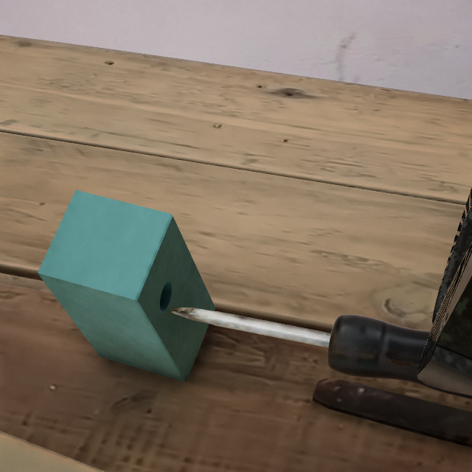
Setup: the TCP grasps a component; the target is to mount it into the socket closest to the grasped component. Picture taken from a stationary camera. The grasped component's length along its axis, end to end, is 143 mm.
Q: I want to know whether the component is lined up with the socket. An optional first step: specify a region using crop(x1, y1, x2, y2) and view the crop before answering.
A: crop(150, 220, 300, 370)
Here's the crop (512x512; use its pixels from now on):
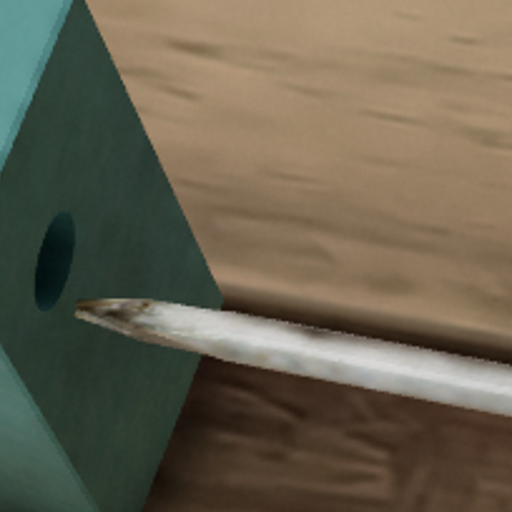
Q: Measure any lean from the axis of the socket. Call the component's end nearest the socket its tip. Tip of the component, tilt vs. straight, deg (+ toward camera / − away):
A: 4°
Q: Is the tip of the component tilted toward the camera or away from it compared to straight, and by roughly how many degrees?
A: Toward the camera, 4°
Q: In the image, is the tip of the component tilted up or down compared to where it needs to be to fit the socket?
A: down
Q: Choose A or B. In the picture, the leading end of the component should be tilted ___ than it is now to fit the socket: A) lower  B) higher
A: B
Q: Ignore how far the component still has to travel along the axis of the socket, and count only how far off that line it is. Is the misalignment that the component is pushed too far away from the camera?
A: Yes
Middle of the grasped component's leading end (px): x=75, y=307
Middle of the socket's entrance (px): x=54, y=261
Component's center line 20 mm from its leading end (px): x=279, y=347
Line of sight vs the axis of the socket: 70°
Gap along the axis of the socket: 2.0 mm
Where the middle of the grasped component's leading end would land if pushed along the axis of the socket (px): x=56, y=301
